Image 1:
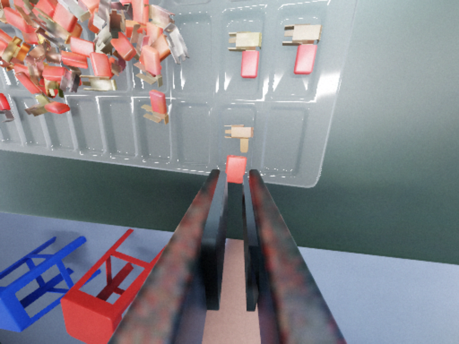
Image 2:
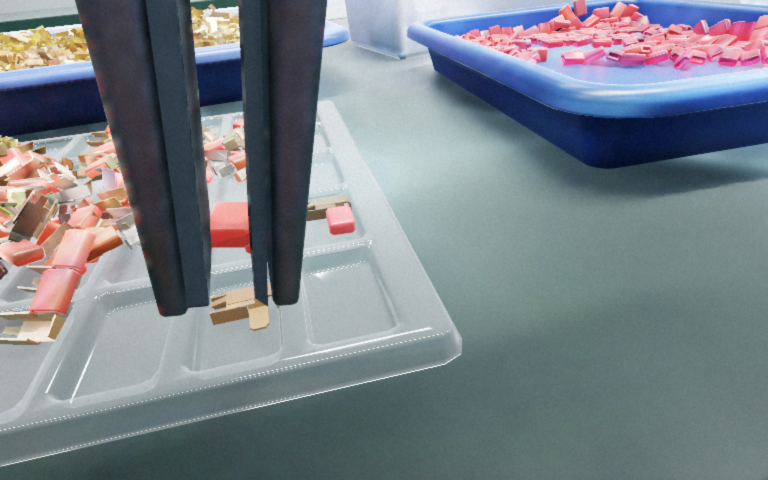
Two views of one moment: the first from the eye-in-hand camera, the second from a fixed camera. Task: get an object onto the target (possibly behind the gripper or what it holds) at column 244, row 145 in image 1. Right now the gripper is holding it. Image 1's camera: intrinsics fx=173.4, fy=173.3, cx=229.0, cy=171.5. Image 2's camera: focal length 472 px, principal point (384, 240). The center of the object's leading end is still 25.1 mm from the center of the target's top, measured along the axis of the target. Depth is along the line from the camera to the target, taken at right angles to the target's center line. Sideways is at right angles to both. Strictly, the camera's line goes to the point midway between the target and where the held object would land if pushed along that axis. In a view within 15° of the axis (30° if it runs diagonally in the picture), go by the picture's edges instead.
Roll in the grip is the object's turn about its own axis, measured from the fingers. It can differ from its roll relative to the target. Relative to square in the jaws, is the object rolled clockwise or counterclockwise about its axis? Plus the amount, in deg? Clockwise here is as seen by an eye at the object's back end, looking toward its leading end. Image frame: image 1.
7° clockwise

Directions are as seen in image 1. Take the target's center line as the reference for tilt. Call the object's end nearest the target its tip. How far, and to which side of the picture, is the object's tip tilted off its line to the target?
10° to the left

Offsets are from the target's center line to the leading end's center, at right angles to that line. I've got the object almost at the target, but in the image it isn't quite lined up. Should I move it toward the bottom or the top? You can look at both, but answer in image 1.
top

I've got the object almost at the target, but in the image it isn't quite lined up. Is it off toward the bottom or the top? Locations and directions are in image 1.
bottom
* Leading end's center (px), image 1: (235, 167)
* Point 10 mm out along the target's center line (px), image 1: (241, 148)
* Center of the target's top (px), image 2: (258, 317)
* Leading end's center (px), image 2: (231, 235)
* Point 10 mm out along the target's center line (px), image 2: (248, 281)
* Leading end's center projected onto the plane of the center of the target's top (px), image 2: (259, 333)
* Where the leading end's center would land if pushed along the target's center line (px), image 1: (243, 155)
